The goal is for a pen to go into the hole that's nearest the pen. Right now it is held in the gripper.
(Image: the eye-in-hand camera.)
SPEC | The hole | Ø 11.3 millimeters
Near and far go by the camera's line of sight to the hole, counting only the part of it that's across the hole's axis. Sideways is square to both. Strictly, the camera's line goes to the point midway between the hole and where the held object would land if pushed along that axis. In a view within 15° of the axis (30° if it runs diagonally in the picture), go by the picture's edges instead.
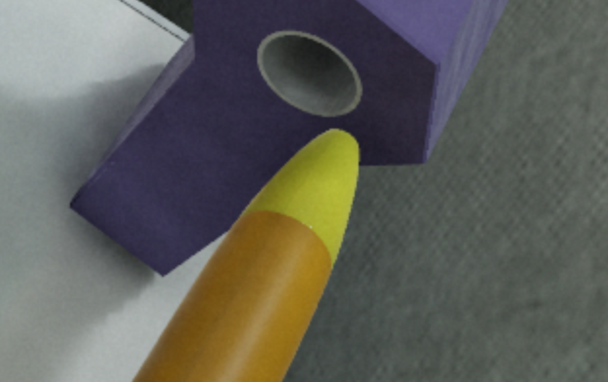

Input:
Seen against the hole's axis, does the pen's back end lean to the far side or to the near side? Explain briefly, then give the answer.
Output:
If it were straight, the pen would be seen about 53° from end-on
It's seen about 49° from end-on
Its back end leans 53 - 49 = 4° to the near side, so its leading end points to the far side
So: Near side
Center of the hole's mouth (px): (308, 74)
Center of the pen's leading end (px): (341, 142)
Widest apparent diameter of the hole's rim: 103 px
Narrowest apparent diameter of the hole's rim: 64 px
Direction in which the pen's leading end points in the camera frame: [0.37, -0.66, 0.65]
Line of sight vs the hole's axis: 51°

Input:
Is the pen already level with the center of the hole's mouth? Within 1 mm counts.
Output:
No
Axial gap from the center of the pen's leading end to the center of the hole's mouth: 6.1 mm
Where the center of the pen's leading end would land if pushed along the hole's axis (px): (363, 103)
